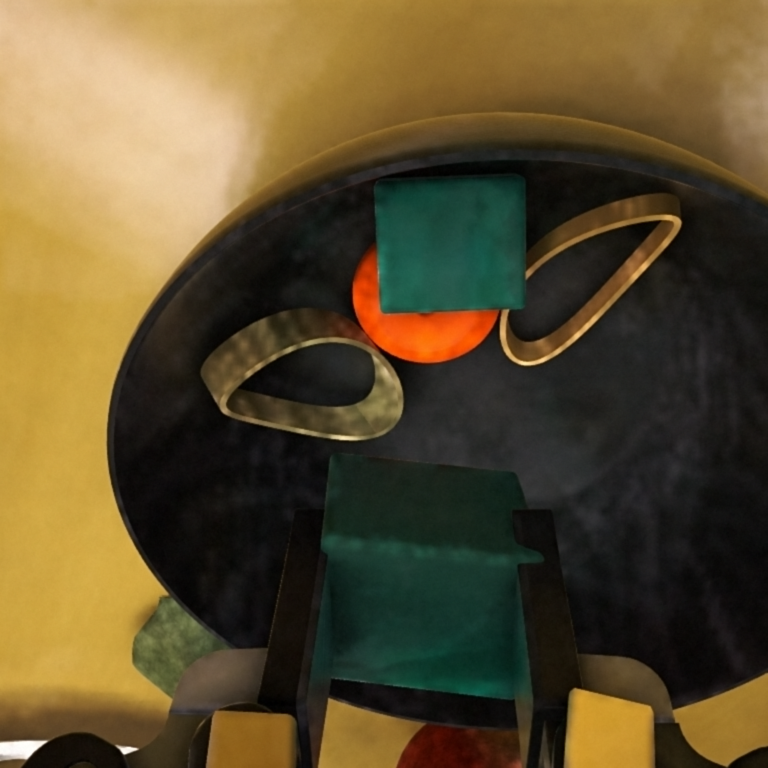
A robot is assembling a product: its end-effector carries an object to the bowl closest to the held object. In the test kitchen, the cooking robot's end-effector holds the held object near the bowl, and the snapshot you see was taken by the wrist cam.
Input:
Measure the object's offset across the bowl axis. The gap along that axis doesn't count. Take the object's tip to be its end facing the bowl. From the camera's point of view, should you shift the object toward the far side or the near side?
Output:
The far side
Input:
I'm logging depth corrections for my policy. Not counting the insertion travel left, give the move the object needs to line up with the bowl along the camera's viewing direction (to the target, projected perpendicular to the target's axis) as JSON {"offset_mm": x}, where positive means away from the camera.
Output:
{"offset_mm": 13}
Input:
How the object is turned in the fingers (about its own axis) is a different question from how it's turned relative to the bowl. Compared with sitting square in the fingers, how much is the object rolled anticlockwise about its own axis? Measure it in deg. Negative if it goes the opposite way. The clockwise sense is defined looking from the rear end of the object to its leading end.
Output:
-5
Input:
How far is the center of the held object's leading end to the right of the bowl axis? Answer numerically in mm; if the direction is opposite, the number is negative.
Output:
-16
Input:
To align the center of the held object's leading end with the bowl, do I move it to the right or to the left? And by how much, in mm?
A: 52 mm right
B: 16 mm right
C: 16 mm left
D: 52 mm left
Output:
B
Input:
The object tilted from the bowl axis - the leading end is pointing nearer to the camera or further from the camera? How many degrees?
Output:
further, 13°
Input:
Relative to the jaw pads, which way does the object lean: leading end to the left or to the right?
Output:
right
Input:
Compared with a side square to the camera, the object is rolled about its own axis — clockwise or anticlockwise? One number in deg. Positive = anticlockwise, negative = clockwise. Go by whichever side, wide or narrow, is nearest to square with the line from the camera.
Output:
-1
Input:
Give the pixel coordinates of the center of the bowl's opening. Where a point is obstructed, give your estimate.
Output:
(493, 523)
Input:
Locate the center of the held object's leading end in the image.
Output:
(415, 524)
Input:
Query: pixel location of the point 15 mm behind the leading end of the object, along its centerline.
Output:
(411, 572)
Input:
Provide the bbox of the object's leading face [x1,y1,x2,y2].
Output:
[322, 448, 518, 595]
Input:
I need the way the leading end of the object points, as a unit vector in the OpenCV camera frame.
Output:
[0.09, -0.42, 0.90]
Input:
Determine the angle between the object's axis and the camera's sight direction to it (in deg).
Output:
35°
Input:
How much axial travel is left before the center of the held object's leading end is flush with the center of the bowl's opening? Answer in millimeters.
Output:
12 mm
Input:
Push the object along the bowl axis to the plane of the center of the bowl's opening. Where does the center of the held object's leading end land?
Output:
(419, 480)
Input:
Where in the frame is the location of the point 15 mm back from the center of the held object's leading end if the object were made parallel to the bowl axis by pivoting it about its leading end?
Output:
(411, 586)
